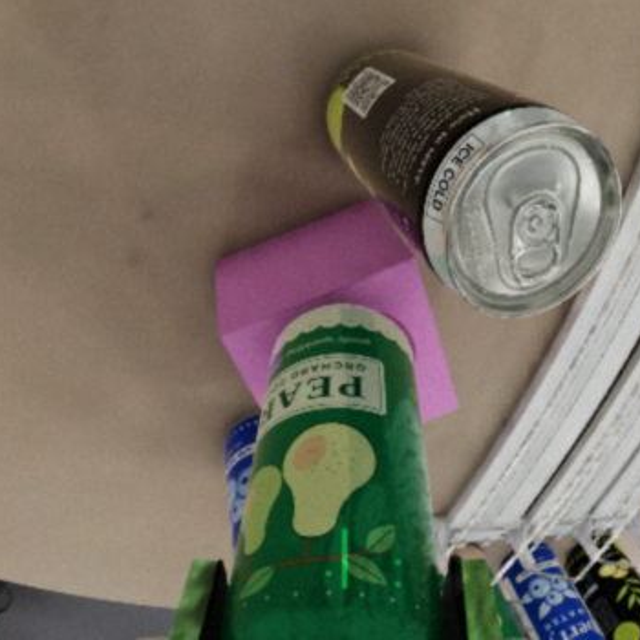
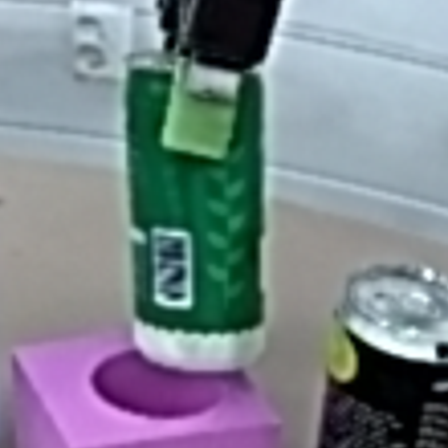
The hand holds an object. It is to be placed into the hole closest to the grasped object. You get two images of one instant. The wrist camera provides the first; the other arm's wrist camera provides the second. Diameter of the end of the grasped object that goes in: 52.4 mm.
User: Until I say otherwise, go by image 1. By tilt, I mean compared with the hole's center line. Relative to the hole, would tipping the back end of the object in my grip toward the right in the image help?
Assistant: Yes
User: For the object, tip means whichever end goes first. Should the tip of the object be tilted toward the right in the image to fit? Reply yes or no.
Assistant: no
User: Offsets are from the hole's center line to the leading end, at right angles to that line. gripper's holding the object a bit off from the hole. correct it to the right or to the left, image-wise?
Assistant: to the right
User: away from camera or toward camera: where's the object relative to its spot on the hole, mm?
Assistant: toward camera, 17.9 mm
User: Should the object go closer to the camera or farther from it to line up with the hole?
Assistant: Farther
